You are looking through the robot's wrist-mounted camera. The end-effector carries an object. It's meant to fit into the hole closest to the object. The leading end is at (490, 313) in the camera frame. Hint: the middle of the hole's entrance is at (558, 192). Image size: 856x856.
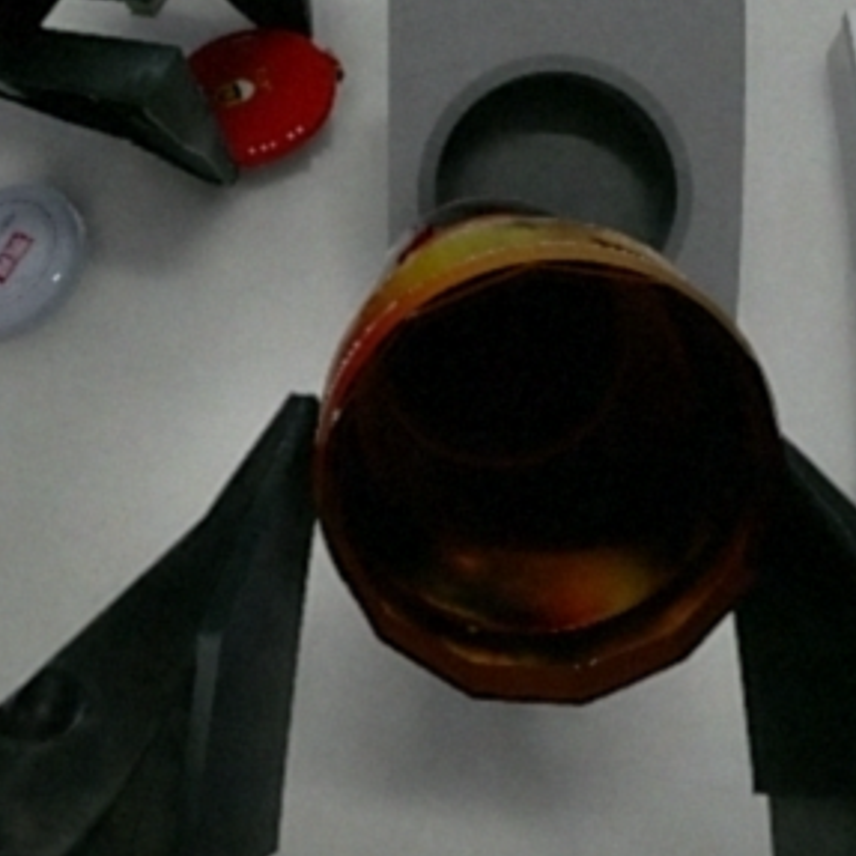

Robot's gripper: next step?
Move the object 19.2 mm right and 33.8 mm up in the image. Then slide it straight in.
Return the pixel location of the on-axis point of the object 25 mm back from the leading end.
(496, 330)
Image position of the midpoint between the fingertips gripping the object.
(541, 389)
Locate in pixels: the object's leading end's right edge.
(599, 312)
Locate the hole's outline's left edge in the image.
(434, 192)
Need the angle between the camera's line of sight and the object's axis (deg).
11
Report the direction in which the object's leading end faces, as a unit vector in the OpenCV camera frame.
[-0.05, -0.27, 0.96]
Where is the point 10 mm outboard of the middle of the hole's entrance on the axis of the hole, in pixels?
(564, 193)
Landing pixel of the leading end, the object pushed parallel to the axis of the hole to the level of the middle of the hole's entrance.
(489, 312)
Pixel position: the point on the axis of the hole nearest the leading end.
(559, 193)
